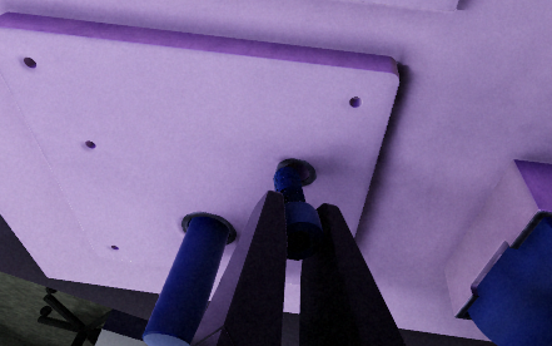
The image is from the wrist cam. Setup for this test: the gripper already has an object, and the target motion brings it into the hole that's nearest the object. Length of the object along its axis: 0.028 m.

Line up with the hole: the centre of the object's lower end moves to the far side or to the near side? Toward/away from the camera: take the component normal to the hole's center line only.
far side
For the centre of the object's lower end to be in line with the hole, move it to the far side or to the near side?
far side
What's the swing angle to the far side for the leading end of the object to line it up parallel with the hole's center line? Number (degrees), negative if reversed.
-14
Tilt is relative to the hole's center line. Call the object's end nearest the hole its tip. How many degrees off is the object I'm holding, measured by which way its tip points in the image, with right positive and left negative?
-13°
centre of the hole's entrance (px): (295, 173)
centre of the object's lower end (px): (286, 176)
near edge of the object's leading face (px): (287, 165)
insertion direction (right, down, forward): [0.11, -0.63, 0.77]
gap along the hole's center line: 3.3 mm
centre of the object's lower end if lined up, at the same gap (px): (294, 180)
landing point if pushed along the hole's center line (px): (287, 169)
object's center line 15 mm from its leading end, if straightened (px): (278, 215)
